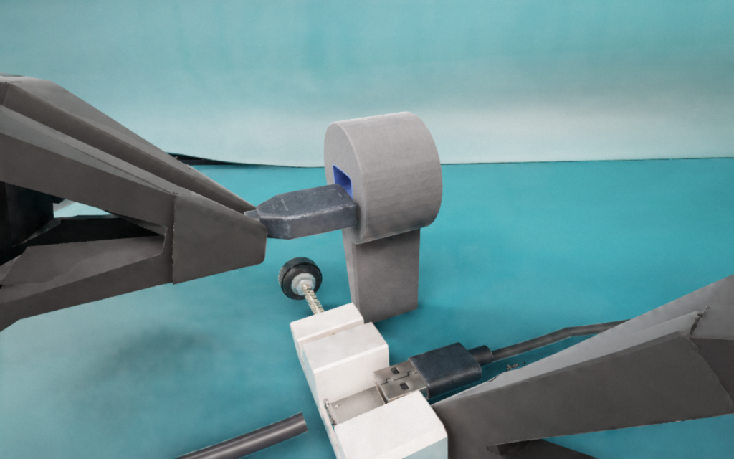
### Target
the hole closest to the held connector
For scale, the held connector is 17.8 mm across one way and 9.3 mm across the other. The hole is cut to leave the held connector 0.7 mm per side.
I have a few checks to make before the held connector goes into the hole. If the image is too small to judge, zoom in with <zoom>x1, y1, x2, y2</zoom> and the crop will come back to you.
<zoom>200, 100, 400, 300</zoom>
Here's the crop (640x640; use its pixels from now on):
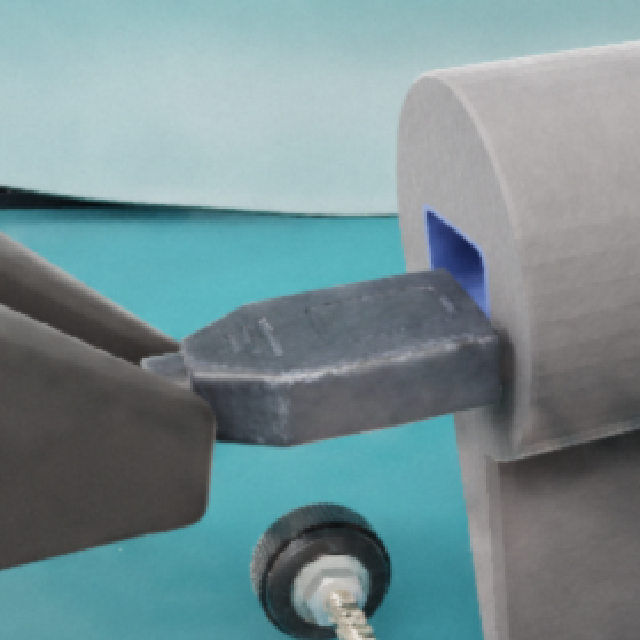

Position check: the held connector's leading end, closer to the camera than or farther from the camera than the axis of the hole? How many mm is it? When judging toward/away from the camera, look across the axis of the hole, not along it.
7.2 mm closer

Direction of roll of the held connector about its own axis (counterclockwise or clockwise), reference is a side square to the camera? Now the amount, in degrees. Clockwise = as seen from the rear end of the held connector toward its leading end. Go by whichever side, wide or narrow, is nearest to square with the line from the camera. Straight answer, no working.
31° clockwise

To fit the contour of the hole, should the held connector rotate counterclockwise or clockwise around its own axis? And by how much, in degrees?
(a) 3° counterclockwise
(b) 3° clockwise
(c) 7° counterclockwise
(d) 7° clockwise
c

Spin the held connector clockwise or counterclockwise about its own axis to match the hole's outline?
Counterclockwise

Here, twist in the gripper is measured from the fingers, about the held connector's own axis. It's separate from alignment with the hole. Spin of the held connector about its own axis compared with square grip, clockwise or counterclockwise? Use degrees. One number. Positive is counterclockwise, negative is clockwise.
-11
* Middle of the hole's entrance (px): [456, 272]
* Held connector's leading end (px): [475, 333]
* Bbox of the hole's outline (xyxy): [425, 206, 490, 344]
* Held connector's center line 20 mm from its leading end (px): [293, 368]
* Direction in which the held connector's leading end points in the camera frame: [0.92, -0.21, 0.33]
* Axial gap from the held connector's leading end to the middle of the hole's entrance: 1.5 mm
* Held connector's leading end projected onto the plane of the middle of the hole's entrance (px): [488, 330]
